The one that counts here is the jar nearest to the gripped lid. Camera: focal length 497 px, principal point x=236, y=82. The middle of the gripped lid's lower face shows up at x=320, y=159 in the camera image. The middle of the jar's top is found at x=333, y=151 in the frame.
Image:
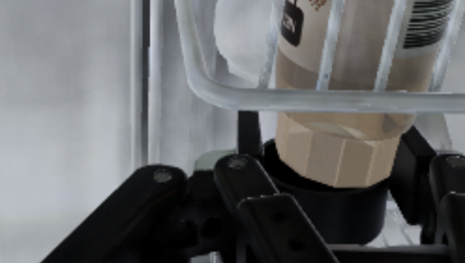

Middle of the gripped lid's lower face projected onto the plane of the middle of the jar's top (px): x=322, y=149
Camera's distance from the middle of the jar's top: 16.5 cm
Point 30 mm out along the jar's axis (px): x=317, y=221
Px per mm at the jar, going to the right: 3.2
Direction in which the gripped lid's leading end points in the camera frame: [0.00, -0.94, -0.33]

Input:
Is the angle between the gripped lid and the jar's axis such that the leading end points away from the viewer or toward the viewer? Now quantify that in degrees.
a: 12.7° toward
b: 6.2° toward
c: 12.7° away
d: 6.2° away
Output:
d

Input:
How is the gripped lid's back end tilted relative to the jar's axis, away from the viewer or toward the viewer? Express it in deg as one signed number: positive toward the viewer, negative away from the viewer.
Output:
6.2

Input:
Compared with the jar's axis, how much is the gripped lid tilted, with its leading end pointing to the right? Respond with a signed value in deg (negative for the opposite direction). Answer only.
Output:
-7.6

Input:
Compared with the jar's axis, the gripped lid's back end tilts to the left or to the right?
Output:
Right
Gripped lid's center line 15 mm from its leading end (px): x=318, y=199
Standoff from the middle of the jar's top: 4.1 mm
